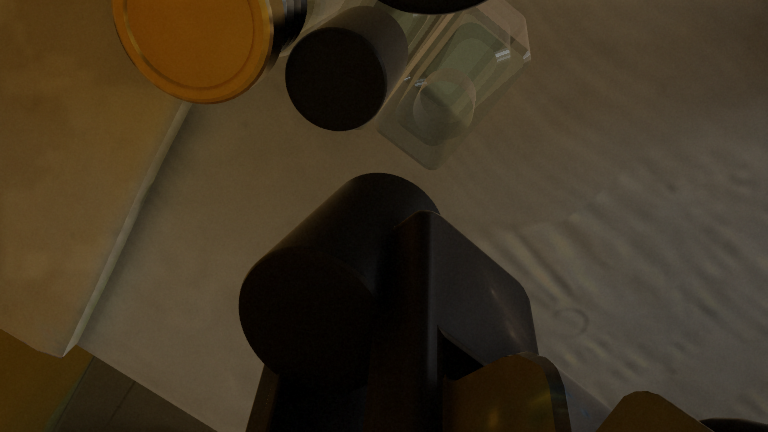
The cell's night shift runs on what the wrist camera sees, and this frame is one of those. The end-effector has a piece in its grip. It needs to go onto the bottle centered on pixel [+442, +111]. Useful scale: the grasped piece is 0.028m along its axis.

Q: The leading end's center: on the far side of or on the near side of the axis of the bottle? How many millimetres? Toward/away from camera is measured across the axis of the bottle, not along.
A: 8 mm to the far side
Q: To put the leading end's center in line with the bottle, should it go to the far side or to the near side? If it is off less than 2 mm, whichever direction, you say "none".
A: near side
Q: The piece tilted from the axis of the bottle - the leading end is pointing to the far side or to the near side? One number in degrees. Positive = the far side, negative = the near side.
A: 1
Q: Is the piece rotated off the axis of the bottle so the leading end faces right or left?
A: right
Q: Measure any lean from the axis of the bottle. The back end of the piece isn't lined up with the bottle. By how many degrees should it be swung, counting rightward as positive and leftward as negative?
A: +8°
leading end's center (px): (384, 232)
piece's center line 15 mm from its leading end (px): (349, 277)
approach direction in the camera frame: [0.18, -0.44, 0.88]
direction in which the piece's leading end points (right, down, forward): [0.31, -0.37, 0.88]
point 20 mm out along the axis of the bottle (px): (432, 144)
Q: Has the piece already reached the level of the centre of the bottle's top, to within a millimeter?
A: no
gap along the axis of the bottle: 42 mm
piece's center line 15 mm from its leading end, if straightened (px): (363, 285)
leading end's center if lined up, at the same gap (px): (415, 194)
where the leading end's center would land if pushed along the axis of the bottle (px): (419, 141)
